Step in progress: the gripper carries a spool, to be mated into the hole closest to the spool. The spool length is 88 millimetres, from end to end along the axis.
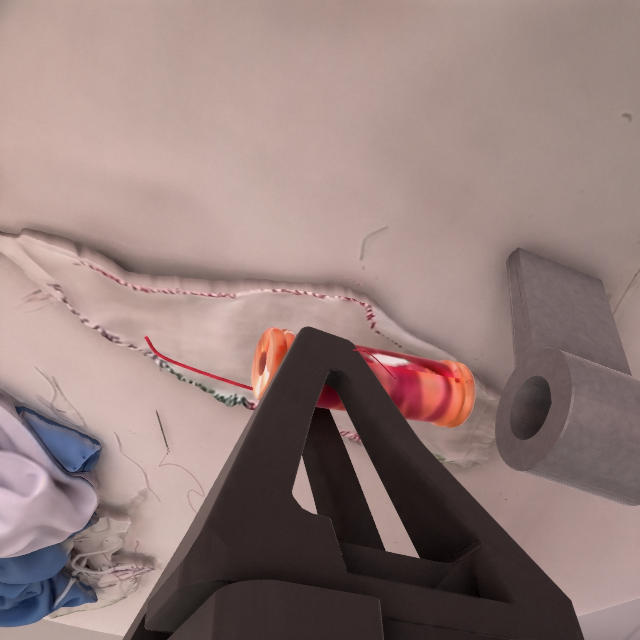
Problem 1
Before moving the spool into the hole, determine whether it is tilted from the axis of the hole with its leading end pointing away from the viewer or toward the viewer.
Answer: away
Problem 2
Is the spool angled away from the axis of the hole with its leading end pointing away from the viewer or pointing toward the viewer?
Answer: away
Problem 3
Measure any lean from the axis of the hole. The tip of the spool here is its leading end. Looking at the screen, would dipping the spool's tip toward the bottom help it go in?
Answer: Yes
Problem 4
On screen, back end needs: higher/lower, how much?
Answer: Higher, 8°
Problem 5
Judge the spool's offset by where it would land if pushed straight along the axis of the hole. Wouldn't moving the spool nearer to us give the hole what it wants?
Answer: No
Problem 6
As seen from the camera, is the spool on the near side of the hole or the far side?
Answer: near
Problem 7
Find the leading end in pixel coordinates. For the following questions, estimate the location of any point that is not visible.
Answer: (456, 395)
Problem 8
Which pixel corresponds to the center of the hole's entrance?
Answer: (530, 407)
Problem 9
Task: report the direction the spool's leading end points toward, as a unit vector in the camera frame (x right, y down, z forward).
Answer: [0.91, 0.19, 0.37]
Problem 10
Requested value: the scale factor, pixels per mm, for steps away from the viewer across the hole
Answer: 1.8
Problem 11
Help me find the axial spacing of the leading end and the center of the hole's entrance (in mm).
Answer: 25.8 mm
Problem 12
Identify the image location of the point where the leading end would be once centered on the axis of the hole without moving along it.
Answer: (454, 381)
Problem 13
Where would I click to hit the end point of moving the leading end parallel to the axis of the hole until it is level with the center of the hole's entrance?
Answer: (534, 421)
